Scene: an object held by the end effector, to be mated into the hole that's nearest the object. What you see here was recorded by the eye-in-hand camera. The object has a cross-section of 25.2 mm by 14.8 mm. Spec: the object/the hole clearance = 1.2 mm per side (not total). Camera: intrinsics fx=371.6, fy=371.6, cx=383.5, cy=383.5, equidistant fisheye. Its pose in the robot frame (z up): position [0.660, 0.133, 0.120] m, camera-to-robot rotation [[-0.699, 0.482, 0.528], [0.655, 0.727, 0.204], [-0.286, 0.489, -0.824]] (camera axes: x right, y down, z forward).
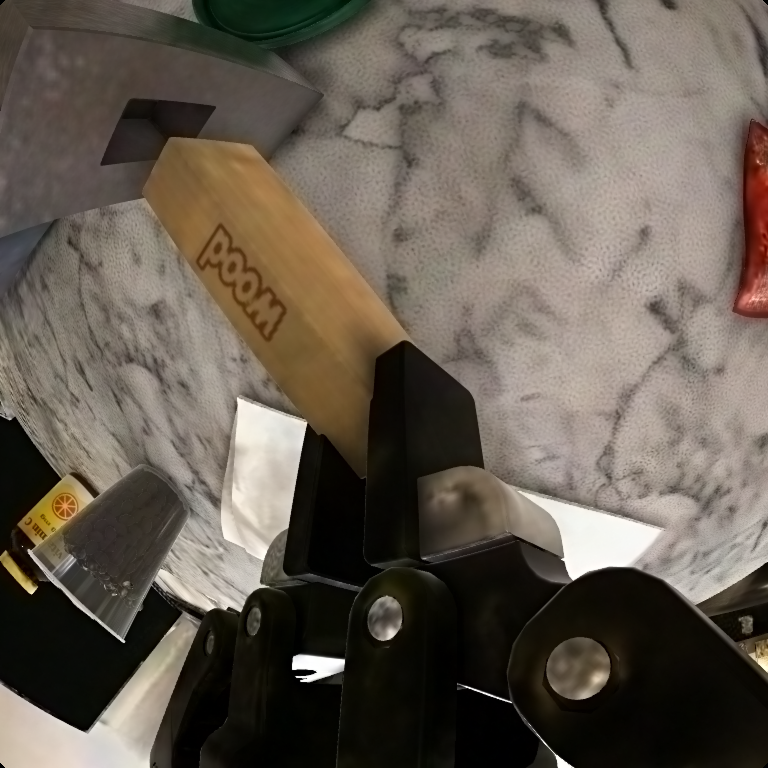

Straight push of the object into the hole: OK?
No. Tilt the object's back end 4 degrees right and 5 degrees away from the camera, pivoting on its leading end. Move the object 1 mm left and 3 mm toward the camera. Then slide it straight in.
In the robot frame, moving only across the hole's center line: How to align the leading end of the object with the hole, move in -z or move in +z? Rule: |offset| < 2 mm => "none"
+z
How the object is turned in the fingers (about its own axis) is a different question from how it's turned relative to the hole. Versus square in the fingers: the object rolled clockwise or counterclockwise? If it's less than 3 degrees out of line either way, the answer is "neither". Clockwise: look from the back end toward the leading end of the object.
neither
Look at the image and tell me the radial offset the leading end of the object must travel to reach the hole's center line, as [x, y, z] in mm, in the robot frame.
[-0.3, 0.0, 2.9]
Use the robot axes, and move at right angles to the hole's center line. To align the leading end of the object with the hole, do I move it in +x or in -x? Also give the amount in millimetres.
0 mm
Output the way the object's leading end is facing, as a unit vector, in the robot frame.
[-0.01, -0.99, -0.11]
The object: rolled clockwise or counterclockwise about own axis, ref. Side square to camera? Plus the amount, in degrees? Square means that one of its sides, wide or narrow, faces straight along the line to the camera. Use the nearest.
Counterclockwise, 34 degrees
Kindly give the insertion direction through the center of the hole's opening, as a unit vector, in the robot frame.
[0.00, -1.00, 0.00]
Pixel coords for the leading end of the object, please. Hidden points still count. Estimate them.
(198, 165)
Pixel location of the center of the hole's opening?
(160, 131)
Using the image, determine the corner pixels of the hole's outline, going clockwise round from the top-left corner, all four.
(129, 98), (217, 106), (184, 158), (99, 166)
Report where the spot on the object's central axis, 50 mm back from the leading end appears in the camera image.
(330, 335)
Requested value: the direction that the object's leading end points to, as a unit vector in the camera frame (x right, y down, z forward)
[-0.61, -0.78, -0.11]
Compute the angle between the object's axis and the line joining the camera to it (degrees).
52 degrees
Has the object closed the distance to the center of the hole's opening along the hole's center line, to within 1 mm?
No
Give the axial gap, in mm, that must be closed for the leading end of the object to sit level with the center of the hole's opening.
14 mm
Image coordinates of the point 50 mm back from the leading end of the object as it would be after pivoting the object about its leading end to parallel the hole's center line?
(343, 325)
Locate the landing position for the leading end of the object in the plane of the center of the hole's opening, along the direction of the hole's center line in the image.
(168, 132)
